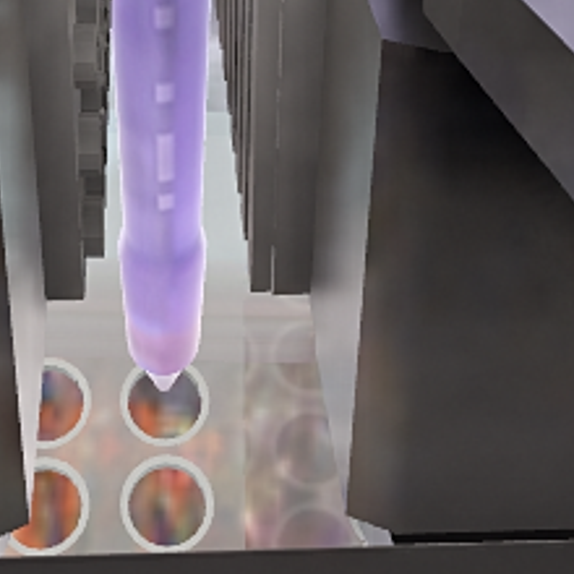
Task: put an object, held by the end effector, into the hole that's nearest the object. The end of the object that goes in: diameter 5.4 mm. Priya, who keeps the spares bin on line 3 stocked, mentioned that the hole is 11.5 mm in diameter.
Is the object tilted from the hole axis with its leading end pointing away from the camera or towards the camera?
towards

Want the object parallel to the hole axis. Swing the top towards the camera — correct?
yes

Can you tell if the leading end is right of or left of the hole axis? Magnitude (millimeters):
0 mm

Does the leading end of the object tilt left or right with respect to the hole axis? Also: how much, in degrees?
right, 1°
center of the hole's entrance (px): (164, 400)
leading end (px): (163, 387)
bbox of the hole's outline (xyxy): [127, 362, 202, 438]
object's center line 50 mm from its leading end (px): (161, 217)
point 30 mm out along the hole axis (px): (166, 332)
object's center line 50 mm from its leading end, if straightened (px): (166, 259)
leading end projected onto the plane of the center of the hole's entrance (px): (163, 389)
